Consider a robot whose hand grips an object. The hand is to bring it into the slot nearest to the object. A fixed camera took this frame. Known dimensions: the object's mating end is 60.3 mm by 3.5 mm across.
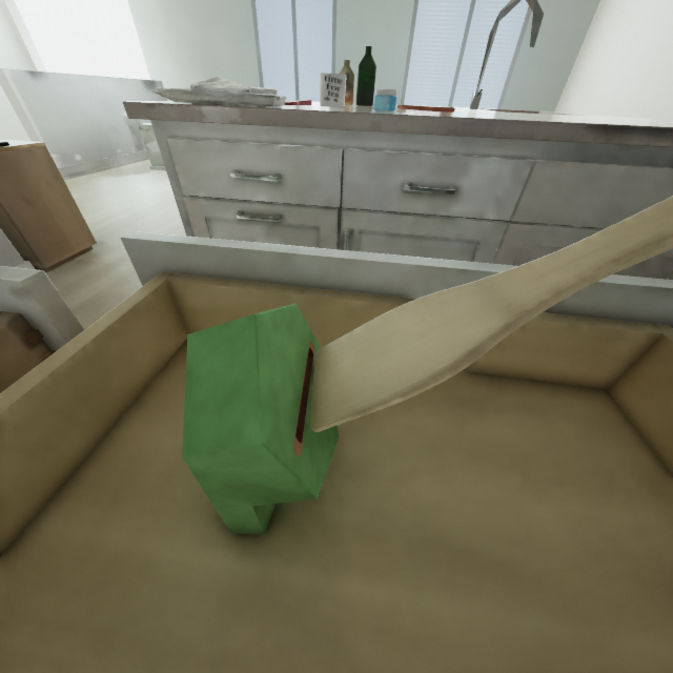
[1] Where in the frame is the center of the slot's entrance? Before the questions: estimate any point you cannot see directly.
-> (306, 388)

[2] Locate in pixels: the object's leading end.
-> (313, 387)

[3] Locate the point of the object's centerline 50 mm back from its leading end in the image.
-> (394, 350)

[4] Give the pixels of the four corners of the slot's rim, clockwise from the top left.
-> (309, 346), (313, 353), (301, 445), (295, 437)

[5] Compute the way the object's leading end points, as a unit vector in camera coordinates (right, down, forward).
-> [-0.84, 0.43, 0.32]

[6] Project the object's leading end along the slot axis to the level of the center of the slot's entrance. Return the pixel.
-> (306, 388)

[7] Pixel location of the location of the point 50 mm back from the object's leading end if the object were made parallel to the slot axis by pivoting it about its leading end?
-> (402, 367)

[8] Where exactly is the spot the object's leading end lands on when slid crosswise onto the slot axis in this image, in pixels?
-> (313, 387)

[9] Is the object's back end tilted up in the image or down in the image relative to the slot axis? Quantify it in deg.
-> Up, 11°

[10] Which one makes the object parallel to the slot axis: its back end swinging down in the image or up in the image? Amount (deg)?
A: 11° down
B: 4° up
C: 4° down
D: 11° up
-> A

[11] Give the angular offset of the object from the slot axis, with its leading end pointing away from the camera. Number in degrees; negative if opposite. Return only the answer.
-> 7

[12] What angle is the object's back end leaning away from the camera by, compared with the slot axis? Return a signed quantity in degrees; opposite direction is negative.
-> -7

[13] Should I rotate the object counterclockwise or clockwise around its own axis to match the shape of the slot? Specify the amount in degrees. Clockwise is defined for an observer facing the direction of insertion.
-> Counterclockwise, 1°
